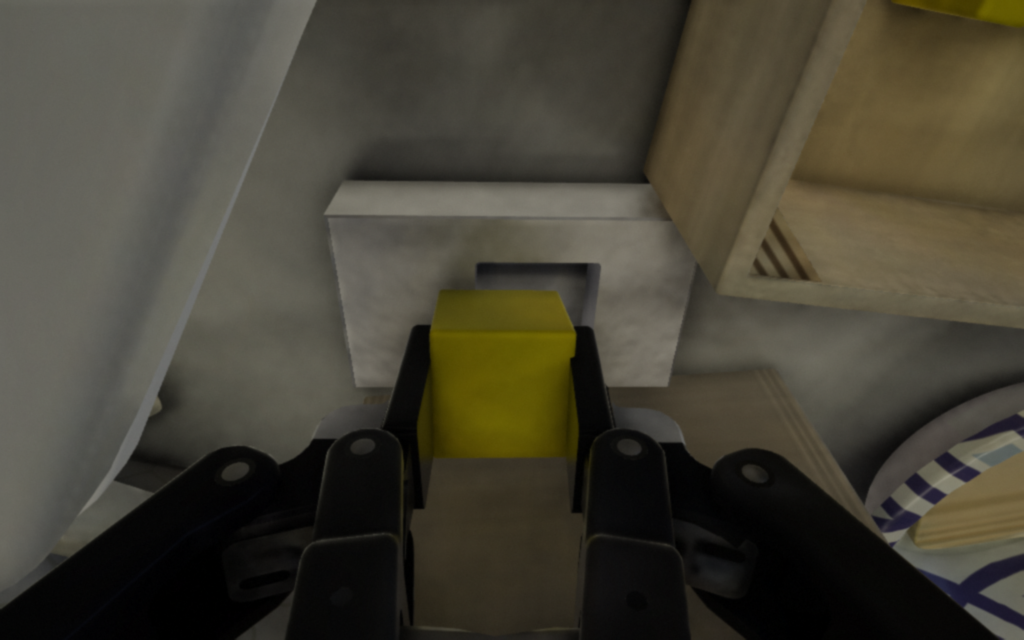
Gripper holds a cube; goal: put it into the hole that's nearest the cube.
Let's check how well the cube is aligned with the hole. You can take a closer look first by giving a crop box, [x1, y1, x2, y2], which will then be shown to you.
[370, 200, 690, 520]
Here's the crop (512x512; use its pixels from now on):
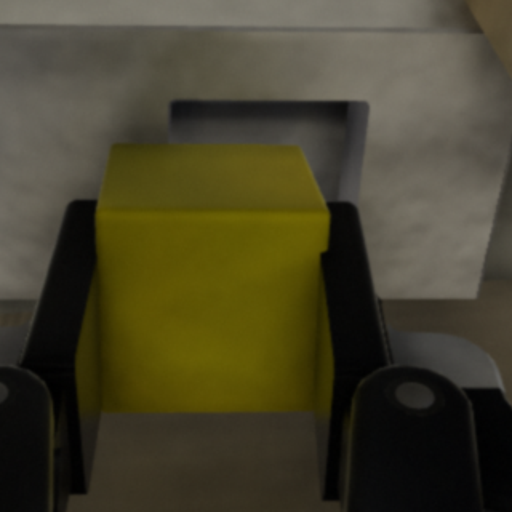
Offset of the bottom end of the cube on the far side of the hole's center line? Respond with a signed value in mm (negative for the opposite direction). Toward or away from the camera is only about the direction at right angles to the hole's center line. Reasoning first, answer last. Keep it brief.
Leading end at (204, 231), hole at (264, 185)
Gap along the axis ≈ 6.0 mm
Pushed straight in, it lands at (204, 210)
Its miss has a component of 21.1 px farther from the camera
Scale that way ≈ 4.95 px/mm
Offset = 21.1 / 4.95 = 4.3 mm
So: 4.3
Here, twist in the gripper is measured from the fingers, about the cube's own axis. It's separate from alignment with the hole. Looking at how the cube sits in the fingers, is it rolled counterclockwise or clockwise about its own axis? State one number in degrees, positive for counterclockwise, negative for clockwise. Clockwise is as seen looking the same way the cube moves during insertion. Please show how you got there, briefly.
Across its leading end, its midline runs from (111, 230) to (296, 231)
Square in the fingers, that would run from (111, 231) to (296, 231)
So it's rolled about 1° clockwise
So: -1
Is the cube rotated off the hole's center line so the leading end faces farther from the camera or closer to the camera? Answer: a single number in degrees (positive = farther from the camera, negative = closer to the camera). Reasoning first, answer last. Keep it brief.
Leading end at (204, 231)
30 mm back along its center line: (211, 316)
If it were straight, that would be at (206, 363)
The difference has a component of 41.0 px closer to the camera
At about 5.53 px/mm, that's 41.0 / 5.53 = 7.4 mm
Its tail end leans asin(7.4 / 30) = 14° that way, so its leading end points farther from the camera
So: 14
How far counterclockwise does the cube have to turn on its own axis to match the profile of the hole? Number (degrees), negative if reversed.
1
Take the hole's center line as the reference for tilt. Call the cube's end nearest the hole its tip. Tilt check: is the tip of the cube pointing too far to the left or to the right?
left
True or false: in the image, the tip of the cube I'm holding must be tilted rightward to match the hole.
True
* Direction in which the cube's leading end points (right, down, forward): [-0.06, -0.34, 0.94]
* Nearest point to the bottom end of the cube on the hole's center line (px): (267, 205)
